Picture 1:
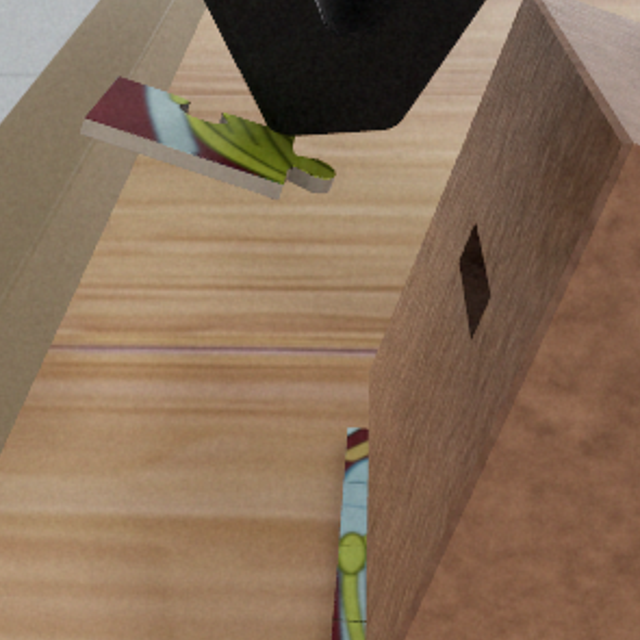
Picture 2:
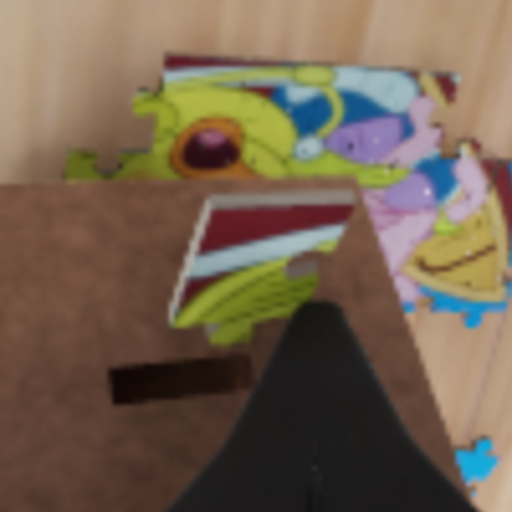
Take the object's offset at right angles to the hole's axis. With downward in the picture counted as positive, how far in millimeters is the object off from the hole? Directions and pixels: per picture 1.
-4.6 mm
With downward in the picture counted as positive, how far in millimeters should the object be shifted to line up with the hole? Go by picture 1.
+4.6 mm
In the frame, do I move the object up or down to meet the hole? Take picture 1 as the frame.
down
